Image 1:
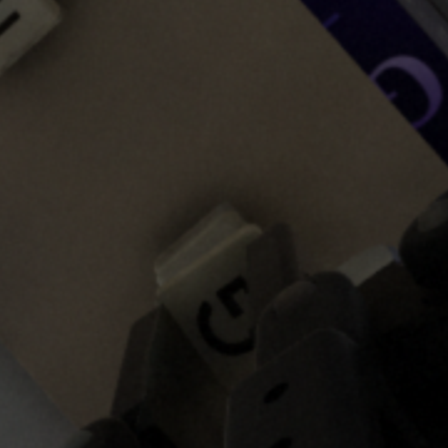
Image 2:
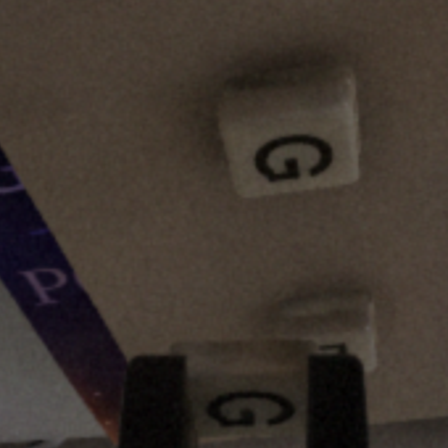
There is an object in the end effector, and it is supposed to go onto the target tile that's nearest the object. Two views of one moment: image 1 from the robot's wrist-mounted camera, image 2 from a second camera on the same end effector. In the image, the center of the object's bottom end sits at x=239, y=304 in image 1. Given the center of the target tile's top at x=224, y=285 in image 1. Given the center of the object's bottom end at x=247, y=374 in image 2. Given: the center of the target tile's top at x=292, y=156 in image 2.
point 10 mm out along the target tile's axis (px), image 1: x=221, y=305
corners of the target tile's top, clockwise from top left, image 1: x=151, y=279, x=229, y=212, x=298, y=292, x=220, y=357
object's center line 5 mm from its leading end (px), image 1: x=239, y=317
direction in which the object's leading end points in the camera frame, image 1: [0.00, -0.03, 1.00]
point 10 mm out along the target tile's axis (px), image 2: x=297, y=211
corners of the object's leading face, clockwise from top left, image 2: x=167, y=340, x=319, y=337, x=318, y=404, x=183, y=407
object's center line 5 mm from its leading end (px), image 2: x=246, y=408
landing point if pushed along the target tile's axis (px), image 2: x=235, y=179
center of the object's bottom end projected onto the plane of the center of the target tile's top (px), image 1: x=248, y=238

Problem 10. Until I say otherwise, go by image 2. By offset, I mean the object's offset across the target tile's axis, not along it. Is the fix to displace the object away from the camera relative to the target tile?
No

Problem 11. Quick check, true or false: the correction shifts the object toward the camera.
True

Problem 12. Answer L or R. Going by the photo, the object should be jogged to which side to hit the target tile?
R

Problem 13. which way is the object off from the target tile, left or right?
left

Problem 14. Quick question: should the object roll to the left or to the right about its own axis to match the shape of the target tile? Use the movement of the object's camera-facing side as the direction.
left

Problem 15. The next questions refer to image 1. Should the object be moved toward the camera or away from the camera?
away from the camera

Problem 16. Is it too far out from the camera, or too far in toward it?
Too far in toward the camera, 9 mm.
